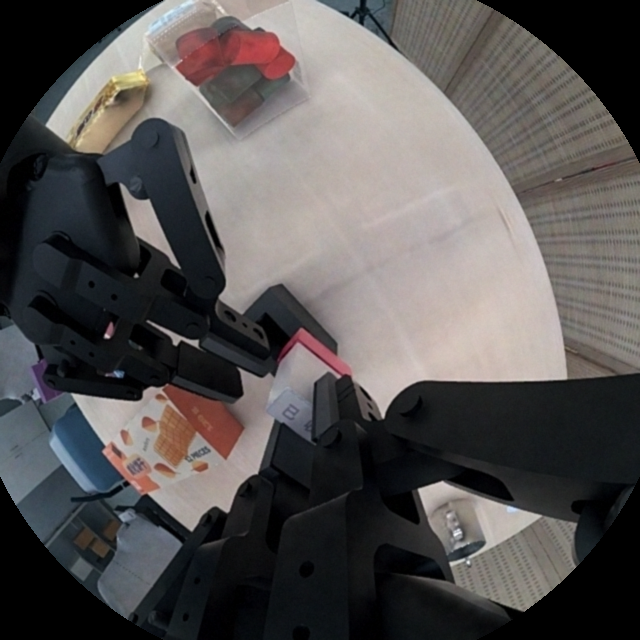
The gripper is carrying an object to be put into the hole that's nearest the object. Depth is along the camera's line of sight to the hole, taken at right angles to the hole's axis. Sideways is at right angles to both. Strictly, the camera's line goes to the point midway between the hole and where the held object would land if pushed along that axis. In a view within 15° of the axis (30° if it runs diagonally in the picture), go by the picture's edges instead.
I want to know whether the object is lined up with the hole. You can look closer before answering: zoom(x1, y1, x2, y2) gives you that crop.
zoom(200, 230, 410, 440)
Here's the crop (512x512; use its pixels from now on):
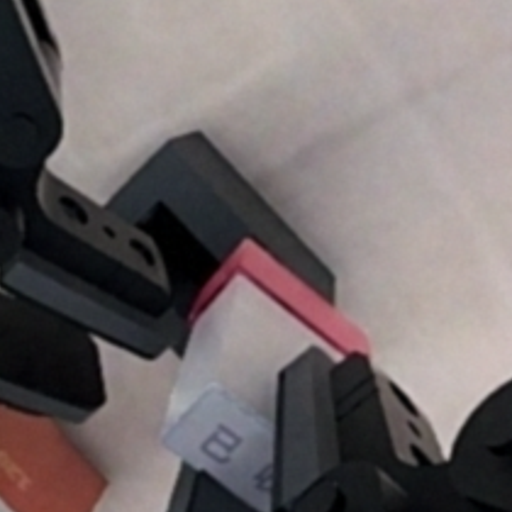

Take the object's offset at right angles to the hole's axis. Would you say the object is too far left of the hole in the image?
No

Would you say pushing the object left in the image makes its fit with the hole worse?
No

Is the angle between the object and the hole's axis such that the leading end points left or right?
left

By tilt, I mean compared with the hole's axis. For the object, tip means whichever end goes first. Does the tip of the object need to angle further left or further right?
Further right

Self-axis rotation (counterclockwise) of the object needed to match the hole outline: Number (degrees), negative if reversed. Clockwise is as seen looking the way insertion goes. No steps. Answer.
-7

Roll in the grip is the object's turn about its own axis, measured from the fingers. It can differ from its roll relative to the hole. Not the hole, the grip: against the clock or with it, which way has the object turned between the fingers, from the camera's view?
against
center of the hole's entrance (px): [185, 274]
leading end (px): [285, 314]
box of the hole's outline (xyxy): [113, 198, 259, 346]
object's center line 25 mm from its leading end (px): [283, 359]
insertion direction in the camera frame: [0.08, -0.21, 0.97]
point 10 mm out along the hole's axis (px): [176, 285]
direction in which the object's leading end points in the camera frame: [0.01, -0.21, 0.98]
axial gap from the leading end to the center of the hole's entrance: 27.5 mm
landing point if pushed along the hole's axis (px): [293, 279]
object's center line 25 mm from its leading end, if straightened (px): [274, 358]
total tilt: 4°
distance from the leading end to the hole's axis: 31.7 mm
